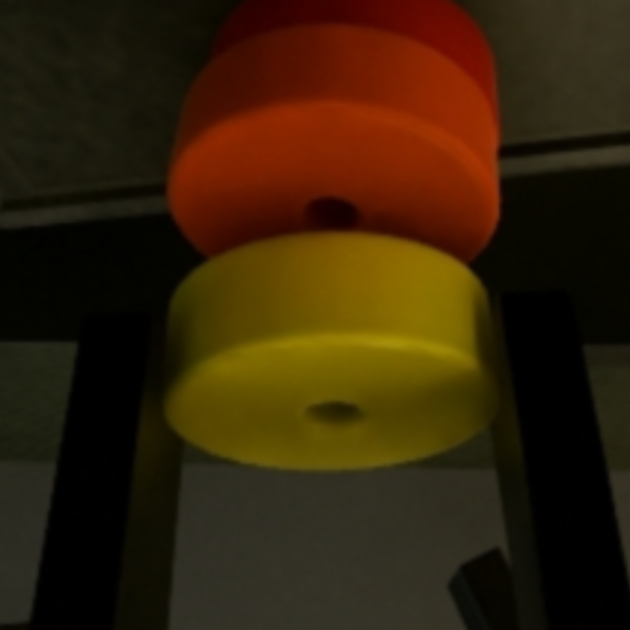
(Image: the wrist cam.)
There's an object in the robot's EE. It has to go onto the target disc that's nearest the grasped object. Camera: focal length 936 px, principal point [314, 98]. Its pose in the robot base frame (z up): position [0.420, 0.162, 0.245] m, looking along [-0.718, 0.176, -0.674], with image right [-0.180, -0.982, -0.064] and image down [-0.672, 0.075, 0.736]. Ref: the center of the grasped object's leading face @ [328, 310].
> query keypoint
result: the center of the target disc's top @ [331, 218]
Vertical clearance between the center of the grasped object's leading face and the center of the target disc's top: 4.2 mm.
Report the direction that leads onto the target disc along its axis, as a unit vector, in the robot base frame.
[0.00, 0.00, -1.00]

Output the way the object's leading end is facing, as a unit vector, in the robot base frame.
[0.06, 0.07, -1.00]

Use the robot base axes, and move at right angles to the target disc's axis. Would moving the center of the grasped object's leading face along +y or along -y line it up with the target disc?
-y

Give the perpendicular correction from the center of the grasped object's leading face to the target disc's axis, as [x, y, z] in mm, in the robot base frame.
[10.9, -1.9, 0.0]

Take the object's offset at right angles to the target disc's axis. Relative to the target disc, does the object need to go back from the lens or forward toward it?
Forward toward the lens, 11.1 mm.

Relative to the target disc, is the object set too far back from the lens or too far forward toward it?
Too far back from the lens, 11.1 mm.

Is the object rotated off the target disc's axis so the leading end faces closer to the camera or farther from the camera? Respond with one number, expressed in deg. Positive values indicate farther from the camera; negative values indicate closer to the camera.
-2

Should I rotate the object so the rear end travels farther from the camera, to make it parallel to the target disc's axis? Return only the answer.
no
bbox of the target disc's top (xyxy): [165, 108, 499, 304]
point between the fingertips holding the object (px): [330, 344]
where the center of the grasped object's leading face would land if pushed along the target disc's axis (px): [330, 276]
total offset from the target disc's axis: 11.1 mm
